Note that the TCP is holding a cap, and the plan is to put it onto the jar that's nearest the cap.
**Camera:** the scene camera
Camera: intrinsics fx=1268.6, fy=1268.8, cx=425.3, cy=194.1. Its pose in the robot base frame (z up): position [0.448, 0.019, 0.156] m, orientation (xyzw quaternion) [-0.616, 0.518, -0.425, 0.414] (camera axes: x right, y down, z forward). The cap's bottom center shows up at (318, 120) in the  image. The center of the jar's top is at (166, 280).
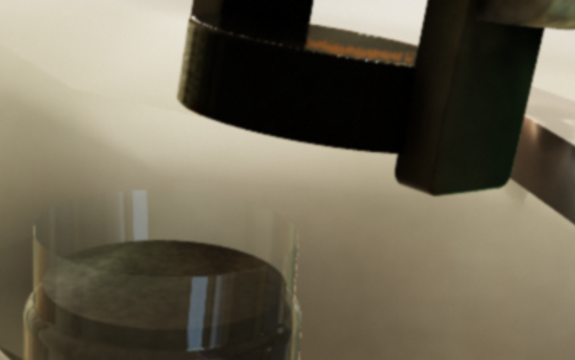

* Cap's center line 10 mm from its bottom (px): (328, 58)
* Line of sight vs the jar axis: 68.2°
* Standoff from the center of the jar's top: 23.9 mm
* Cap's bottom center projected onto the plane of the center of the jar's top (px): (308, 260)
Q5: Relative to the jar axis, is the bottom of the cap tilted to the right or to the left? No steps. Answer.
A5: Left
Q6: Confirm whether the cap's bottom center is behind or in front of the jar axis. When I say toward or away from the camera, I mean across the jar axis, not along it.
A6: Behind
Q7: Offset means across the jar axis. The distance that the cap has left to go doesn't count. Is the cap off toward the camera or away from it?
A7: away
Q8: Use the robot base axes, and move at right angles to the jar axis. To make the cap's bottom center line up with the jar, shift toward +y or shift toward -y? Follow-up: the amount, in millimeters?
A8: +y, 18.9 mm
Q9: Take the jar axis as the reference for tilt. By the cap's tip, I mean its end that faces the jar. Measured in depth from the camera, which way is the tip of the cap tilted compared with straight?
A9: Toward the camera
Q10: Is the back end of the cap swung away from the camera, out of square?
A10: Yes
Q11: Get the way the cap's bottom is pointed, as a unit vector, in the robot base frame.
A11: [-0.10, 0.08, -0.99]
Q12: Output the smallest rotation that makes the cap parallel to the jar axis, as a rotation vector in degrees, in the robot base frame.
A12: [-4, -6, 0]
